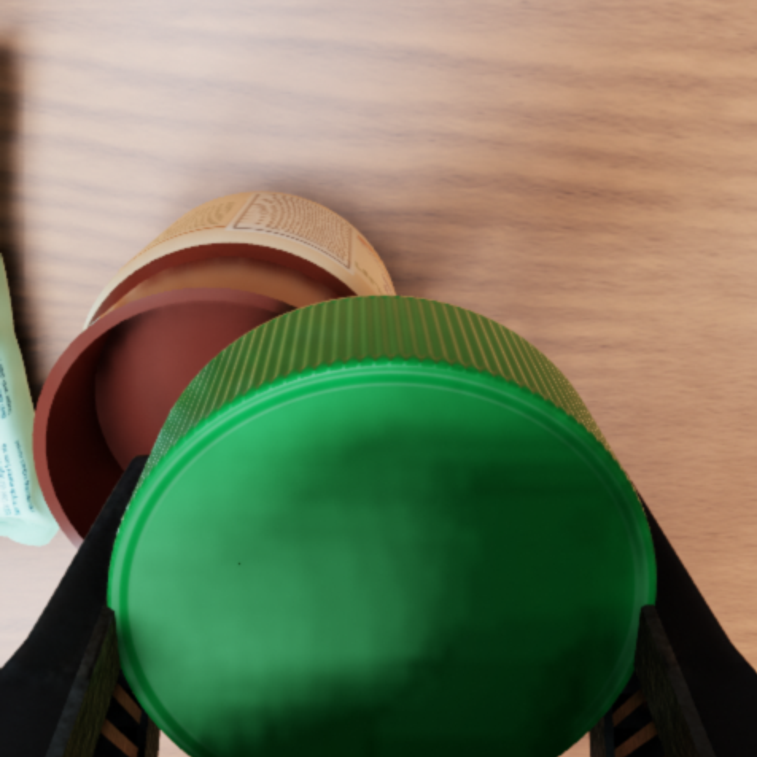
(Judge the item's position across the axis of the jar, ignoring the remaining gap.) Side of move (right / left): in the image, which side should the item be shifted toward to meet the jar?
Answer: Left
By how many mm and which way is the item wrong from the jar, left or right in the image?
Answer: 25.3 mm right
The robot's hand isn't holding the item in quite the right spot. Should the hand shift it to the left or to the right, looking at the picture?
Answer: It should shift it to the left.
